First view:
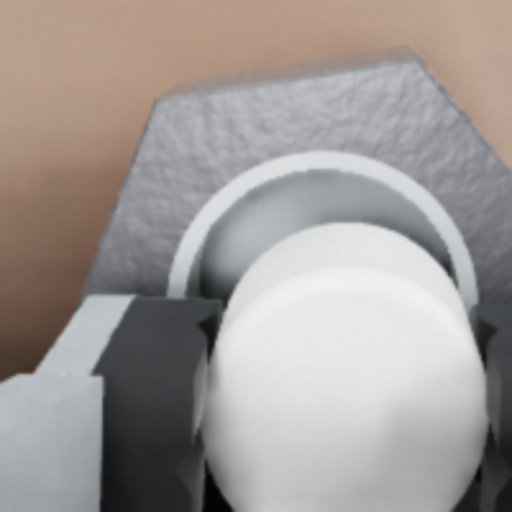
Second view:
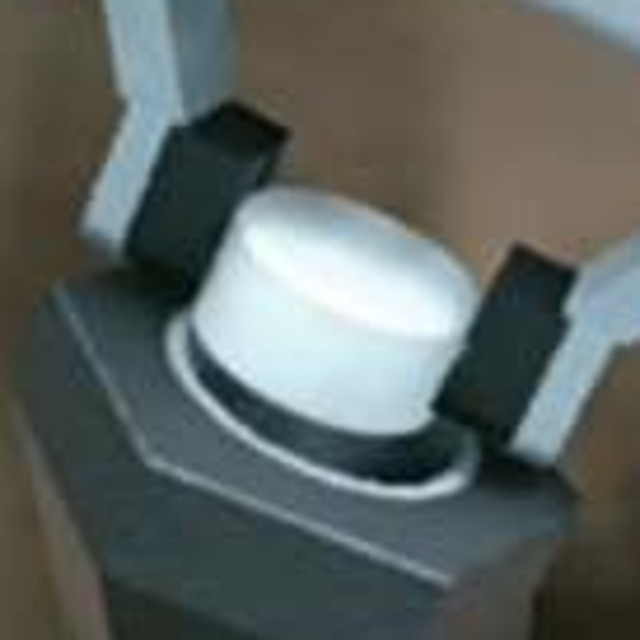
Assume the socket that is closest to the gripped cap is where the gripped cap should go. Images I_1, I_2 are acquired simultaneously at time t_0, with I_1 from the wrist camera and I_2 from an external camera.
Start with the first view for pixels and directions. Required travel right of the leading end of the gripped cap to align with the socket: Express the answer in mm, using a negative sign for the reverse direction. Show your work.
Leading end at (345, 345), socket at (322, 307)
Gap along the axis ≈ 1.0 mm
Pushed straight in, it lands at (345, 340)
Its miss has a component of 24.9 px right
Scale that way ≈ 8.3 px/mm
Offset = 24.9 / 8.3 = 3.0 mm
Answer: -3.0
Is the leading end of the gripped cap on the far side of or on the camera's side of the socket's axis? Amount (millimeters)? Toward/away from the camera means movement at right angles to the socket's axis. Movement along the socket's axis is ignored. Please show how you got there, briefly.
The first view: leading end at (345, 345), socket at (322, 307)
The second view: leading end at (316, 359), socket at (326, 392)
Let g be the gap along the axis, d the offset away from the first view's camera, and s the offset to the right in the first view
s ≈ 3.0 mm
In the first view it looks 3.8 mm out along the axis: 0.42 g + 0.91 d - 0.03 s = 3.8
In the second view it looks 2.8 mm out along the axis: 0.9 g + 0.44 d + 0.04 s = 2.8
Solving: g = 1.1 mm, d = 3.7 mm
Answer: Far side, 3.7 mm
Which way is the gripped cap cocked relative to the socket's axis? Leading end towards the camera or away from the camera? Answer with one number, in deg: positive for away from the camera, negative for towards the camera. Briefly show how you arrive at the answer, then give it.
Leading end at (345, 345)
10 mm back along its center line: (345, 394)
If it were straight, that would be at (344, 393)
The difference has a component of 0.9 px away from the camera
At about 9.5 px/mm, that's 0.9 / 9.5 = 0.1 mm
Its rear end leans asin(0.1 / 10) = 1° that way, so its leading end points towards the camera
Answer: -1
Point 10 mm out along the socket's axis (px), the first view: (318, 350)
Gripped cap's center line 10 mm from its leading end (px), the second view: (350, 285)
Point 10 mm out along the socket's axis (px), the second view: (362, 317)
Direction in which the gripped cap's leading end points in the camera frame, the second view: [-0.41, 0.83, 0.37]
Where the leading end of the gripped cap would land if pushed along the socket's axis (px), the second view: (312, 367)
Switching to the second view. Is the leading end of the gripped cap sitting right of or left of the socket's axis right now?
Left
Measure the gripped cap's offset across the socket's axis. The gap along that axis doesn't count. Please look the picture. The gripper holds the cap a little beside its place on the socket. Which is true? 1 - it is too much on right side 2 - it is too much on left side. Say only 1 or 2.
2
